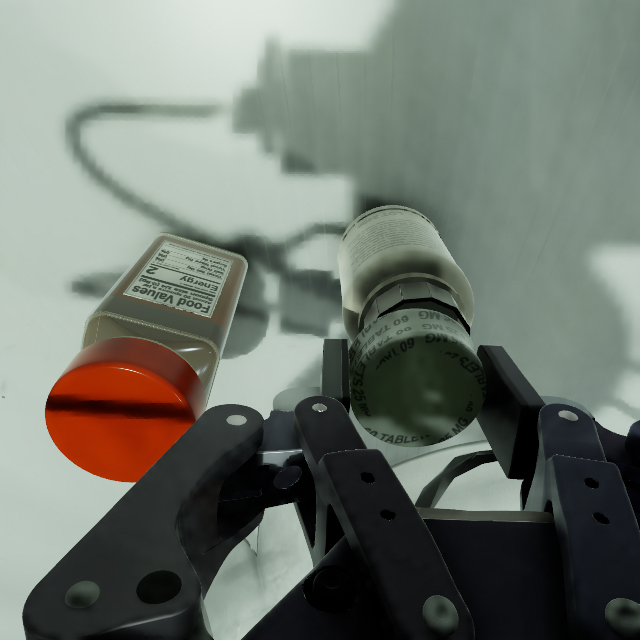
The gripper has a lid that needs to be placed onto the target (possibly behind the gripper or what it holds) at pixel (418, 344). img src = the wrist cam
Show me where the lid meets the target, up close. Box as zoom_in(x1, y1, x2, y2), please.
zoom_in(290, 230, 530, 470)
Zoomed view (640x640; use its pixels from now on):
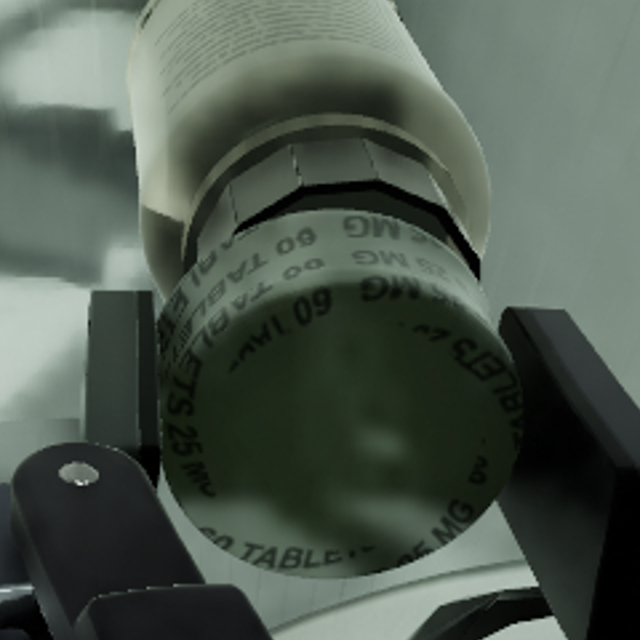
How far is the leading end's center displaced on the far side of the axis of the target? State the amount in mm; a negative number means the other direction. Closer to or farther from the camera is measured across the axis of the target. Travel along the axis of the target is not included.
0.4
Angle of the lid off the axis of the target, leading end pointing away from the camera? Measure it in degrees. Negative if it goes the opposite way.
0
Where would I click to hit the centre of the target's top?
(342, 305)
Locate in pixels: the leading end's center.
(321, 364)
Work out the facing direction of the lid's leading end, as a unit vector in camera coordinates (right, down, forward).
[0.00, -0.46, 0.89]
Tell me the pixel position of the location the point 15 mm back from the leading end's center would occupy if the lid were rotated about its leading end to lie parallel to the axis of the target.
(343, 439)
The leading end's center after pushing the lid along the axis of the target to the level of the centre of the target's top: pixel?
(308, 318)
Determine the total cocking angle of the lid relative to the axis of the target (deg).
1 degree
